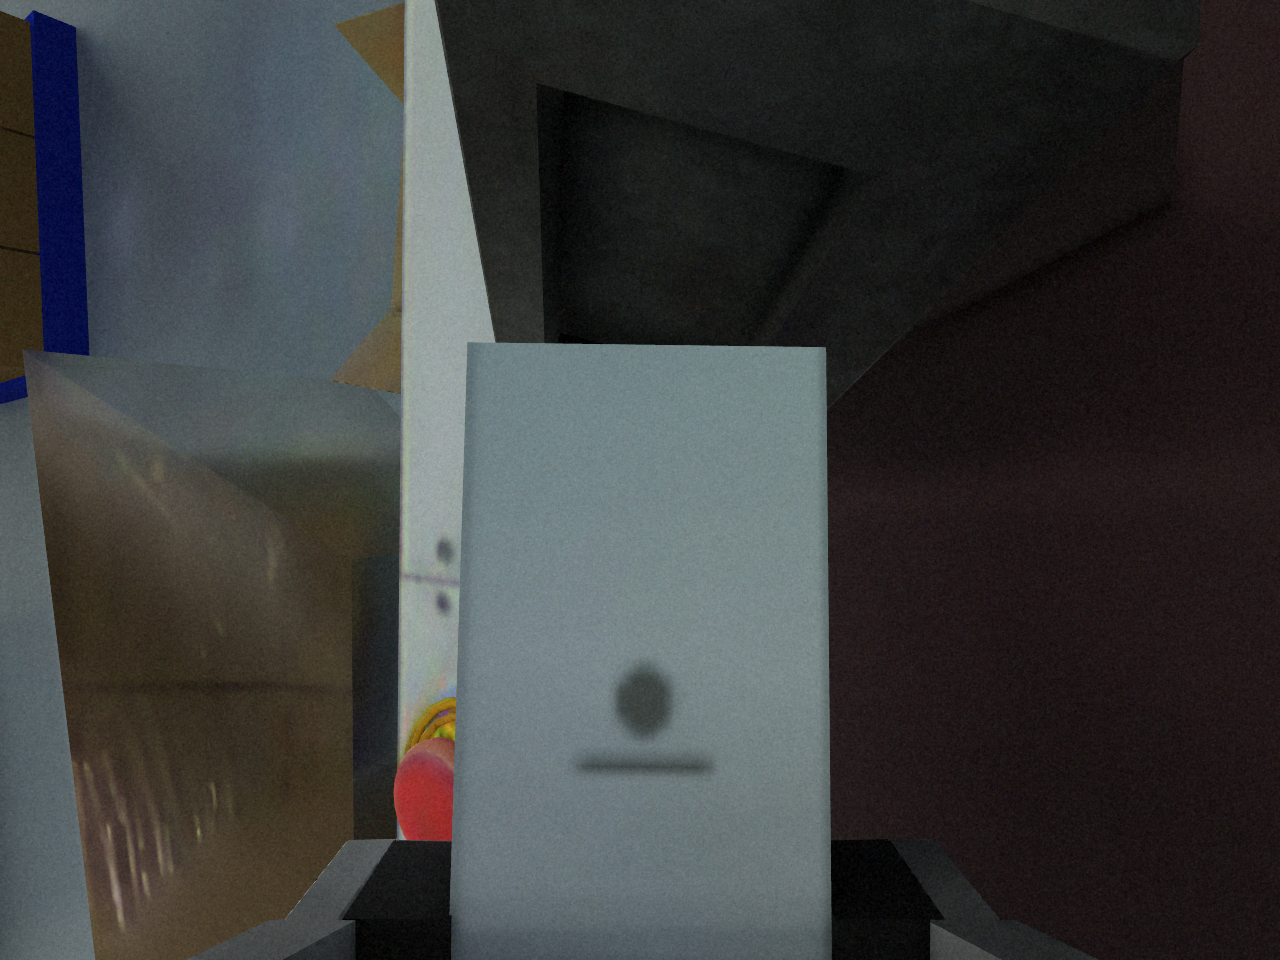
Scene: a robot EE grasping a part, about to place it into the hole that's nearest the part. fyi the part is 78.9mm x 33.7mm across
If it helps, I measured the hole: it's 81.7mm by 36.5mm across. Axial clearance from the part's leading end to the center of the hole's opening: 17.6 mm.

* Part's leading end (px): [642, 415]
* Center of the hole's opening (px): [657, 314]
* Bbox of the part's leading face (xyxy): [467, 342, 826, 450]
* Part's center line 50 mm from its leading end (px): [638, 767]
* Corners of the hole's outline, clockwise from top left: [536, 82], [878, 176], [716, 427], [545, 384]
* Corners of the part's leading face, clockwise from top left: [467, 342], [826, 347], [724, 450], [554, 448]
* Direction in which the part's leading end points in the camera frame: [0.01, -1.00, 0.08]
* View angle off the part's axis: 80.3°
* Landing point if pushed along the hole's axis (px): [667, 310]

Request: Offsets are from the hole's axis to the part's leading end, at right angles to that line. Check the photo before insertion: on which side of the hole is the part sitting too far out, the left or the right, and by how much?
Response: The right, 1.4 mm

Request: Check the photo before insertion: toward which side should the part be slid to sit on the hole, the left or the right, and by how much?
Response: The left, 1.4 mm

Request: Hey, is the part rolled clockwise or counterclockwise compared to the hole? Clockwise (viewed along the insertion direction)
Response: Counterclockwise

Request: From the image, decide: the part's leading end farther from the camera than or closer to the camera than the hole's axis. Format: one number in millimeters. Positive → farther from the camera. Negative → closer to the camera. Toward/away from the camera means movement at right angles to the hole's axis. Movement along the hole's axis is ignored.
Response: -2.1

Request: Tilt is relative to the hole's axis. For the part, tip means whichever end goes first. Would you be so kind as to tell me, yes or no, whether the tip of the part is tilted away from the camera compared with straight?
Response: No

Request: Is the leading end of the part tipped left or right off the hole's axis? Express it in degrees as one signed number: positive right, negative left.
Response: -12.9

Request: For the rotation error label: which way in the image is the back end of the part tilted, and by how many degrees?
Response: Right, 12.9°

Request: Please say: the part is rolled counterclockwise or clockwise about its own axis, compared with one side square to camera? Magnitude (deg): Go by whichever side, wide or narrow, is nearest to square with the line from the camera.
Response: Clockwise, 0.6°
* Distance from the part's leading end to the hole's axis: 2.5 mm
